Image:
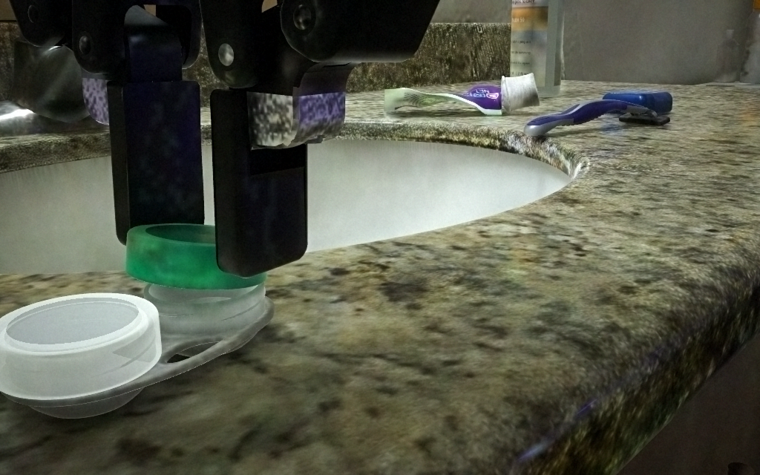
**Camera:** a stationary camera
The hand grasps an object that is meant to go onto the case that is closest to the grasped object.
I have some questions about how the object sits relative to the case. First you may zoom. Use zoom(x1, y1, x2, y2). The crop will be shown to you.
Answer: zoom(80, 150, 330, 400)
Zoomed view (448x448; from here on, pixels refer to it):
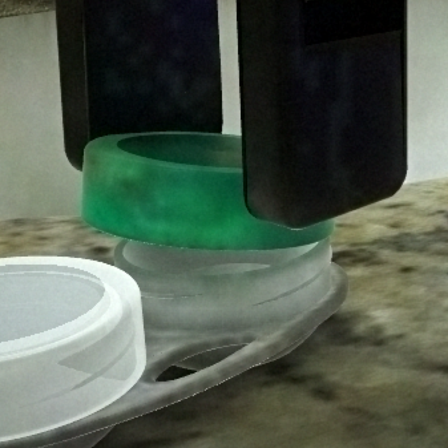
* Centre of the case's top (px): x=223, y=240
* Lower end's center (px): x=210, y=221
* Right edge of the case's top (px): x=329, y=230
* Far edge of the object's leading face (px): x=207, y=197
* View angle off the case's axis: 71.2 deg
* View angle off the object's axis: 77.5 deg
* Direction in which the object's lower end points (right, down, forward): [-0.11, 0.98, 0.15]
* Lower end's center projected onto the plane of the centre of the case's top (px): x=212, y=246
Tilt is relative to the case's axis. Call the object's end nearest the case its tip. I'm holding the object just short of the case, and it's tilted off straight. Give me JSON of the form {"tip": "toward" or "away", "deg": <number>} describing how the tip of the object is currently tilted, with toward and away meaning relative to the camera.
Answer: {"tip": "toward", "deg": 5.4}
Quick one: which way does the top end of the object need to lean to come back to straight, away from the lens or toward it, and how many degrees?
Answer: Toward the lens, 5.4°
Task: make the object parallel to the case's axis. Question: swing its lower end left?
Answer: No
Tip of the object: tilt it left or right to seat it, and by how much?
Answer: Right by 8.5°
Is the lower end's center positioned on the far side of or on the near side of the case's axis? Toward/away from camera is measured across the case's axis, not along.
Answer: Near side
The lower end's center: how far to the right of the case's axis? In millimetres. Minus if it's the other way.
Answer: -1.4
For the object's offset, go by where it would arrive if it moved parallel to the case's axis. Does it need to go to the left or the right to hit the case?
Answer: right
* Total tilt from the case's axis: 10.1 deg
